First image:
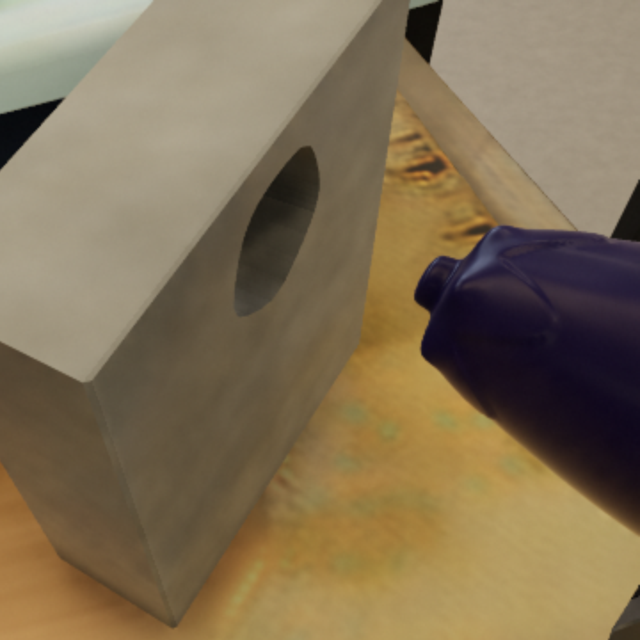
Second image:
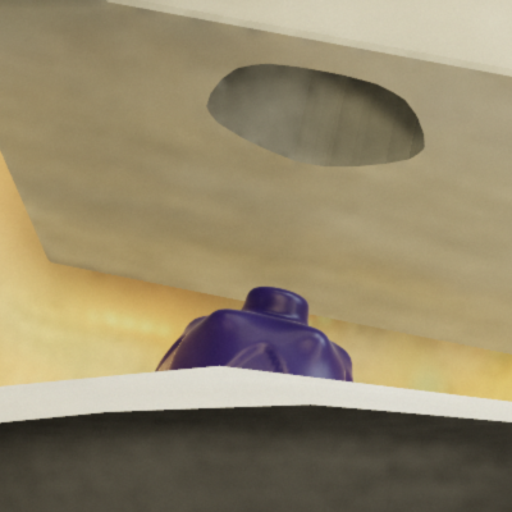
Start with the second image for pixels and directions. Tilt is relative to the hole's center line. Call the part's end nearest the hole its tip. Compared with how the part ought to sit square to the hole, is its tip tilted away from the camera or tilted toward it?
Toward it
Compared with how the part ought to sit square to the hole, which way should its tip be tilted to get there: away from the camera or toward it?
Away from the camera
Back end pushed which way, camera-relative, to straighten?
Toward the camera.
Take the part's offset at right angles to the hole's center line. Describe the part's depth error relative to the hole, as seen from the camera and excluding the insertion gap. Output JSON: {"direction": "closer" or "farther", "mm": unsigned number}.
{"direction": "closer", "mm": 1.9}
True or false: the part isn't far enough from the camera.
True
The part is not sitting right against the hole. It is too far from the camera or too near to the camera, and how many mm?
Too near to the camera, by 1.9 mm.
